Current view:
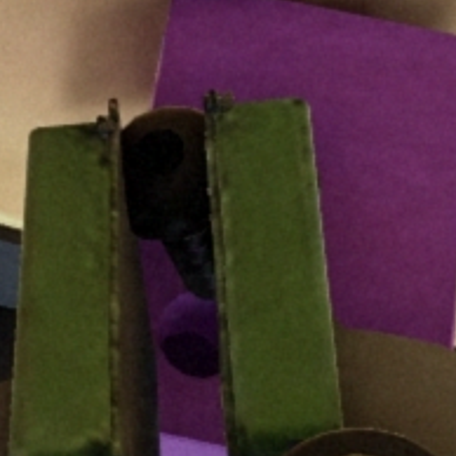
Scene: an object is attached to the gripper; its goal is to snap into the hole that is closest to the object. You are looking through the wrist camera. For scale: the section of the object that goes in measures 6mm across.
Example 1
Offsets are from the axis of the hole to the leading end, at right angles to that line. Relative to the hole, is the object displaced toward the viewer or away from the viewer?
Away from the viewer
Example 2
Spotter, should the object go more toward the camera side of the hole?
Yes
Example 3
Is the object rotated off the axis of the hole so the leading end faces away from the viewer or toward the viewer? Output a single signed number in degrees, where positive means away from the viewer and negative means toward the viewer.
-1
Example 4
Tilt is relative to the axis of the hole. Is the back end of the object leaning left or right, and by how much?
Left, 21°
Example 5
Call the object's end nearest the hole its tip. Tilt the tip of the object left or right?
Left
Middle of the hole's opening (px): x=200, y=333
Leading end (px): x=218, y=271
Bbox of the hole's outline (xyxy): [158, 290, 242, 378]
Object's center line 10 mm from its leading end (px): x=188, y=212
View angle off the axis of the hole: 18 deg
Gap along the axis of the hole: 9 mm
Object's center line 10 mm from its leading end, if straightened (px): x=231, y=228
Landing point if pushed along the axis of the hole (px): x=207, y=305
